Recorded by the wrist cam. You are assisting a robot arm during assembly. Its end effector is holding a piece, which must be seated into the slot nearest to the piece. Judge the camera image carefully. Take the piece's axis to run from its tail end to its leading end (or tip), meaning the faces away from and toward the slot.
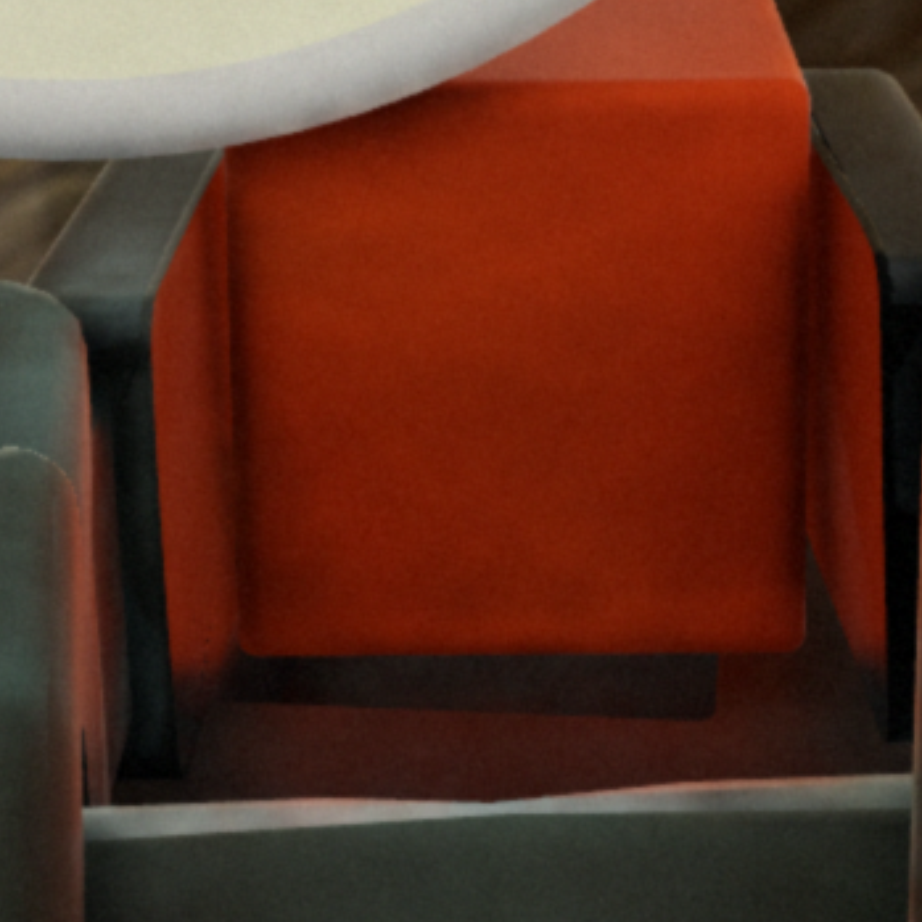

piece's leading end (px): (527, 419)
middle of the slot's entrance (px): (486, 492)
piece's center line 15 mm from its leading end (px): (525, 185)
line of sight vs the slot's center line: 70 degrees
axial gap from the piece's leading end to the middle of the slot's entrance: 5.4 mm
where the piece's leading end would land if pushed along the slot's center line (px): (527, 504)

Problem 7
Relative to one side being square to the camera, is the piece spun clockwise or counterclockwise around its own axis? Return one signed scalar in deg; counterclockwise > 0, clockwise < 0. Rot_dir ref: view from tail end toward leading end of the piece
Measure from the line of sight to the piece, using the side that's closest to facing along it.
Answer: -1

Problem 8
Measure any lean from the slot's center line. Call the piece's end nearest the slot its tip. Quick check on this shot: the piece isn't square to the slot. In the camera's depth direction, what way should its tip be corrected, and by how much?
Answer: Toward the camera, 5°

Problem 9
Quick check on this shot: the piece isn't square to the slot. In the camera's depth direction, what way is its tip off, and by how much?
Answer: Away from the camera, 5°

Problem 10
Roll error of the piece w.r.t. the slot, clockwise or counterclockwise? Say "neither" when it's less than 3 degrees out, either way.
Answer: counterclockwise

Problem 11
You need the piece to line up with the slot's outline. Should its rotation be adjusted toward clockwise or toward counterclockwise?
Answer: It should be adjusted toward clockwise.

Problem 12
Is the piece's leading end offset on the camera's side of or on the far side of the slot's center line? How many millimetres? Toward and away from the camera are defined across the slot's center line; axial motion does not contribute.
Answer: 2.2 mm to the camera's side

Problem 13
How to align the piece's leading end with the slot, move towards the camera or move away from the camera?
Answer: away

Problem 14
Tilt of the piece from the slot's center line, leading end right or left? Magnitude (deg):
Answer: 0 degrees

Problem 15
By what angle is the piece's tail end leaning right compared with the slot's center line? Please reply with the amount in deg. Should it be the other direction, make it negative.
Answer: 0
